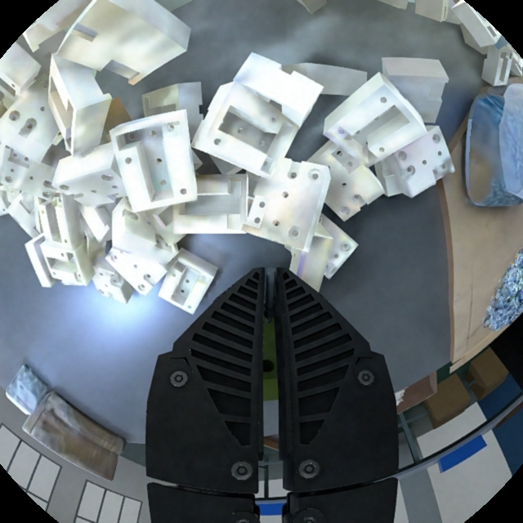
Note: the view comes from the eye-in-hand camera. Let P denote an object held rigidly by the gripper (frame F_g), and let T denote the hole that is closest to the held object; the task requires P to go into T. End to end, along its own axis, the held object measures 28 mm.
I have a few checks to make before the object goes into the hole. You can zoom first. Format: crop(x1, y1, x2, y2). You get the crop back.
crop(160, 230, 320, 390)
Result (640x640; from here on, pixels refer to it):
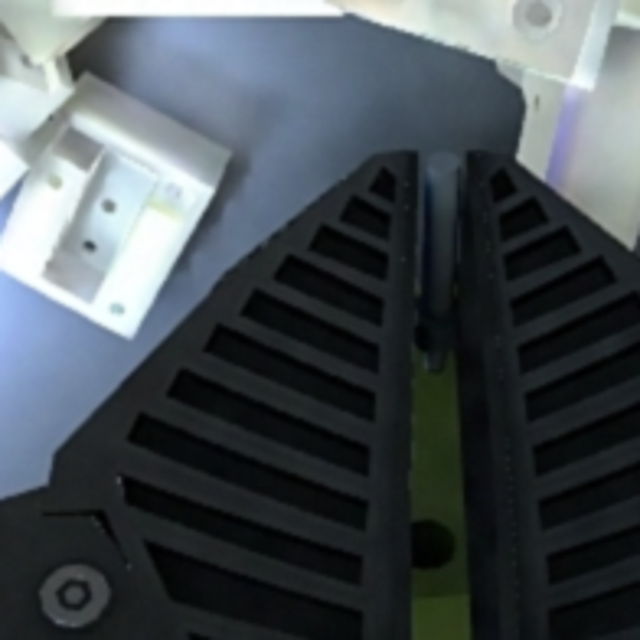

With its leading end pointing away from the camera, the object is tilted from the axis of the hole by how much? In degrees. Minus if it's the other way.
6

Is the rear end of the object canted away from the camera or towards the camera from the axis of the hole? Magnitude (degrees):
Towards, 6°

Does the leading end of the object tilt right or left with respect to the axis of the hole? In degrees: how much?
0°

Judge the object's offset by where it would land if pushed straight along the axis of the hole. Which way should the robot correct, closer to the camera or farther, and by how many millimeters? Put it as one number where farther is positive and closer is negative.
-7 mm

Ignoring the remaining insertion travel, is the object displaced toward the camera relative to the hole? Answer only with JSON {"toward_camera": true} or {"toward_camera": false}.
{"toward_camera": false}

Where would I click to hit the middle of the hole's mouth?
[426, 544]

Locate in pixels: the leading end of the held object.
[434, 365]

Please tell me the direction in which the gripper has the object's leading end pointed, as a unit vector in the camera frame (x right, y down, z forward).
[-0.02, 0.84, 0.54]

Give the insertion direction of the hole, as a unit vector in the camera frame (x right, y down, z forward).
[-0.02, 0.90, 0.44]

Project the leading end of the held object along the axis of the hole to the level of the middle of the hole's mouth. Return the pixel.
[427, 503]

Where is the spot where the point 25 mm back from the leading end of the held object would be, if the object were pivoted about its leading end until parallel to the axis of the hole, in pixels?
[443, 173]

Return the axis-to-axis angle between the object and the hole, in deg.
6°
